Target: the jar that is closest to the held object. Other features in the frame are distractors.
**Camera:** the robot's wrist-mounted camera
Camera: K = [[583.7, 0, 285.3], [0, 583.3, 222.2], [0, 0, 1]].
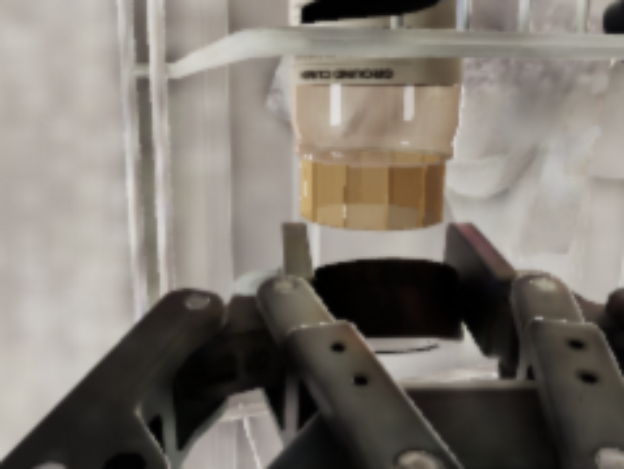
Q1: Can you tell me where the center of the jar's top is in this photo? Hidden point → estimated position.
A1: [371, 215]
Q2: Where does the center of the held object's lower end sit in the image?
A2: [377, 277]
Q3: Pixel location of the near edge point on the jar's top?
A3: [370, 231]
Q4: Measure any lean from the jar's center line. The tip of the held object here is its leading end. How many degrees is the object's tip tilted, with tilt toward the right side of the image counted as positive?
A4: -5°
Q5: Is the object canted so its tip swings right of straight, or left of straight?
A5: Left
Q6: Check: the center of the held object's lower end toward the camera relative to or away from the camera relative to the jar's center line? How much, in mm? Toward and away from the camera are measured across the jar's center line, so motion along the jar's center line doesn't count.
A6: Can't tell exactly from this view: probably between 5.0 mm toward and 11.0 mm away. A closer look or another angle would help.
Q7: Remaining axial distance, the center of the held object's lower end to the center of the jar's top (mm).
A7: 18.7 mm
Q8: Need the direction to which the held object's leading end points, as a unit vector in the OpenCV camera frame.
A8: [0.00, -0.95, 0.32]
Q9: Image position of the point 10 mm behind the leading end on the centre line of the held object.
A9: [379, 312]
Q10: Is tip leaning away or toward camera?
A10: away
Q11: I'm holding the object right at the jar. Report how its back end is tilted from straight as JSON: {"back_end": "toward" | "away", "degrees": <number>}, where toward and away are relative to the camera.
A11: {"back_end": "toward", "degrees": 30}
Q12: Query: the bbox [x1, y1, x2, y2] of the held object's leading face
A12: [301, 257, 457, 293]
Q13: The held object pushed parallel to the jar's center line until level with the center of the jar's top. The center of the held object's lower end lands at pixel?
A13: [380, 213]
